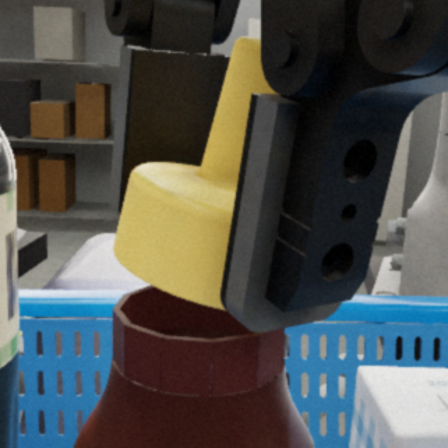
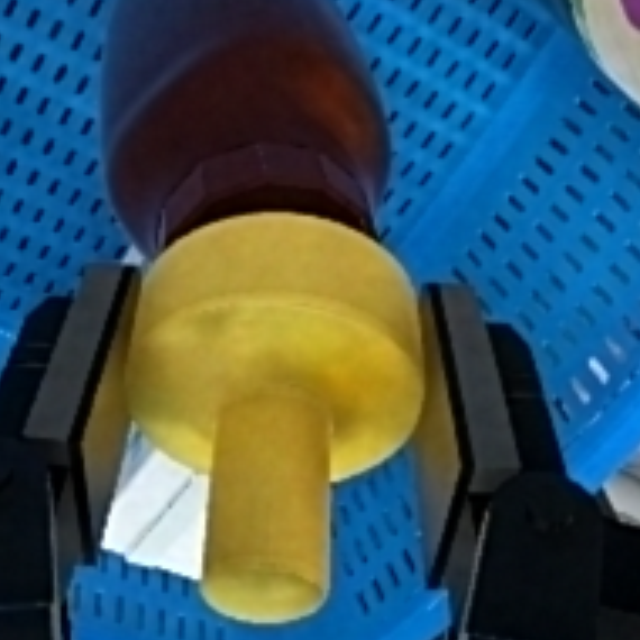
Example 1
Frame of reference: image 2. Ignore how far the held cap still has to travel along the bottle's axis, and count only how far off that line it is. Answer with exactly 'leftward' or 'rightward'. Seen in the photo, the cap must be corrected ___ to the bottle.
rightward
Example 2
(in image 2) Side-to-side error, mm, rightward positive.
-0.6 mm
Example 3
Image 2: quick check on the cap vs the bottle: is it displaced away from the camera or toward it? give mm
away from the camera, 2.5 mm
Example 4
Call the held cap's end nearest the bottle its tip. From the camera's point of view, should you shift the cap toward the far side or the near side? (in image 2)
The near side
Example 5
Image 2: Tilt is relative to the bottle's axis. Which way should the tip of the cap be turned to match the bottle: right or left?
Left
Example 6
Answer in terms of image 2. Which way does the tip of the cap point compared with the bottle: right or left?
Right
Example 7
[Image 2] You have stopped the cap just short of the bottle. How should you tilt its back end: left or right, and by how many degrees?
Right, 10°
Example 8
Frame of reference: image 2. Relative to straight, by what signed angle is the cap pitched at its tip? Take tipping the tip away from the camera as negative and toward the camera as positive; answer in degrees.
+8°
